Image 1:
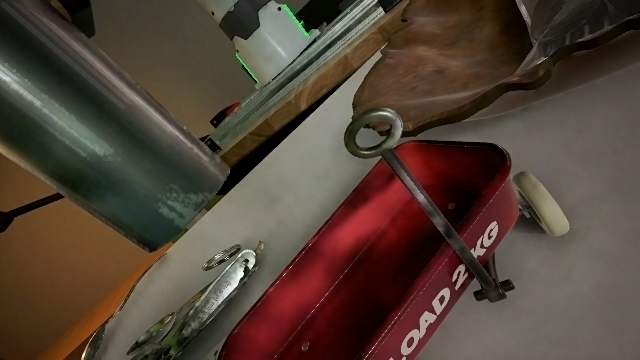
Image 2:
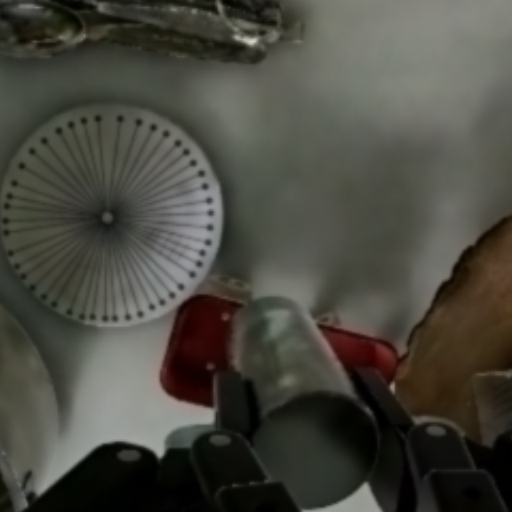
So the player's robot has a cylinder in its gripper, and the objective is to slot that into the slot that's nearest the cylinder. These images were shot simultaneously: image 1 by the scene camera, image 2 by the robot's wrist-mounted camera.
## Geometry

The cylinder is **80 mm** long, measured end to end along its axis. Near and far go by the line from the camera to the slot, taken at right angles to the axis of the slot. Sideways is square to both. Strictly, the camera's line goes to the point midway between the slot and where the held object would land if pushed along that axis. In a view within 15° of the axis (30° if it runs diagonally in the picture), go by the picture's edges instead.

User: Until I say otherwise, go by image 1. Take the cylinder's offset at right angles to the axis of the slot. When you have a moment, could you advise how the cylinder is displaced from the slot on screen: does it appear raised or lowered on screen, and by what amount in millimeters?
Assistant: Lowered, 14.6 mm

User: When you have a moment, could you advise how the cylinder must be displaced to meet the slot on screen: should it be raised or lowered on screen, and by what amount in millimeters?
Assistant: Raised, 14.6 mm

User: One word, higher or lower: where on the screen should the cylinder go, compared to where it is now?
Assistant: higher

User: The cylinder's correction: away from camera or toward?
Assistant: Toward the camera.
